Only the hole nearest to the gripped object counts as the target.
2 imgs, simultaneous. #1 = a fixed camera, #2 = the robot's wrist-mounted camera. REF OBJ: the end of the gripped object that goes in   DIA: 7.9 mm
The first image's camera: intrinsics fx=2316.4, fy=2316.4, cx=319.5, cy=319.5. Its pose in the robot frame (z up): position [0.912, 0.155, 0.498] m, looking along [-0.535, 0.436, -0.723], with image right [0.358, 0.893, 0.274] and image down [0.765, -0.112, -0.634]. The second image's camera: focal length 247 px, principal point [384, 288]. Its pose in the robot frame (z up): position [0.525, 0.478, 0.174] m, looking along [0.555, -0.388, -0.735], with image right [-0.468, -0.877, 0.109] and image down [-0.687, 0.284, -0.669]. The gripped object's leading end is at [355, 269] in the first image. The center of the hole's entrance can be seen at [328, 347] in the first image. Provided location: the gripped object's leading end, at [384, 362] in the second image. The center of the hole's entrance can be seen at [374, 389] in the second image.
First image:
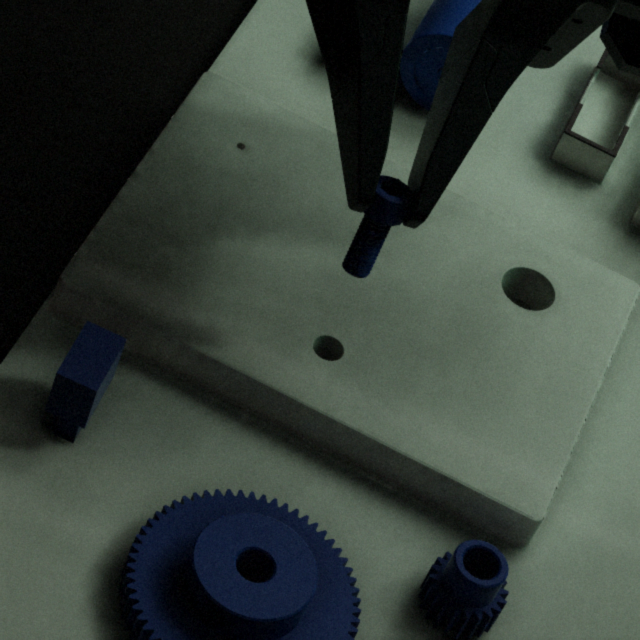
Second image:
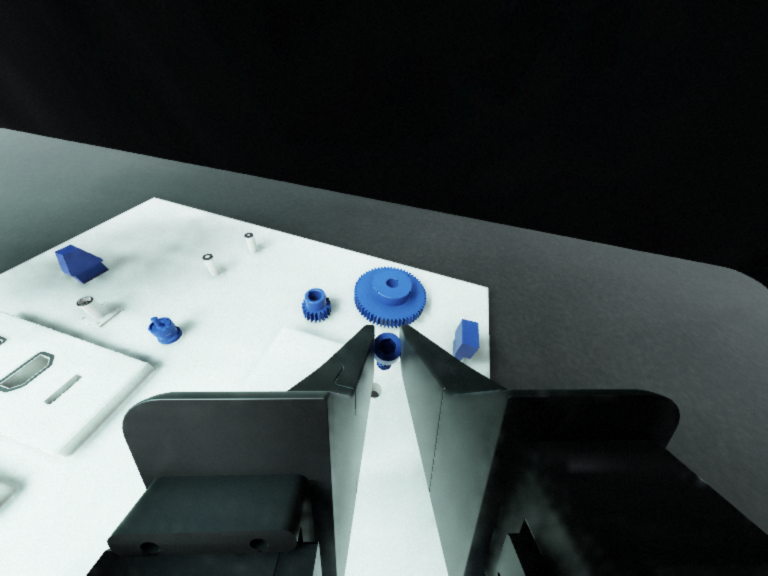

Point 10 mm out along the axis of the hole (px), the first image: [338, 325]
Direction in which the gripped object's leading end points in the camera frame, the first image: [-0.34, 0.76, 0.56]

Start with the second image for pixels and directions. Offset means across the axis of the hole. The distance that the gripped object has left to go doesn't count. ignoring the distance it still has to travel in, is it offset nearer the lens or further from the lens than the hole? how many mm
further from the lens, 2.0 mm

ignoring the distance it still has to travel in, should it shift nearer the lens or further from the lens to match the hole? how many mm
nearer the lens, 2.0 mm
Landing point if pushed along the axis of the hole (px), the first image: [320, 349]
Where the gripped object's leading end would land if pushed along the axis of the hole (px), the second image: [378, 387]
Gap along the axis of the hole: 34.9 mm
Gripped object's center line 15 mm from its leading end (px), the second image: [386, 354]

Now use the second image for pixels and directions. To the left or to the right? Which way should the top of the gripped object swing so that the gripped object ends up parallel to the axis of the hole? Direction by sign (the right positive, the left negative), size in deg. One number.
1
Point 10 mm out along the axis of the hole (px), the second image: [375, 383]
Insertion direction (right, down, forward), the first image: [-0.27, 0.63, 0.72]

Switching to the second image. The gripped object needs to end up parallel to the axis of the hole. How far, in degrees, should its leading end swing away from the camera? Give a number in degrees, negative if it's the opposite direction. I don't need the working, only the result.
-13

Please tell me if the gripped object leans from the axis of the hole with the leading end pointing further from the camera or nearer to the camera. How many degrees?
13 deg further
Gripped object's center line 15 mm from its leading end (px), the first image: [375, 226]

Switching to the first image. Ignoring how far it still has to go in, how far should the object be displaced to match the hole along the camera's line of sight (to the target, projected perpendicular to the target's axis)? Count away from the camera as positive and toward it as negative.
+2.0 mm

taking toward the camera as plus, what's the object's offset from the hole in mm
+2.0 mm

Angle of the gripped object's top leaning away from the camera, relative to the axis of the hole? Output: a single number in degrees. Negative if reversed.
13
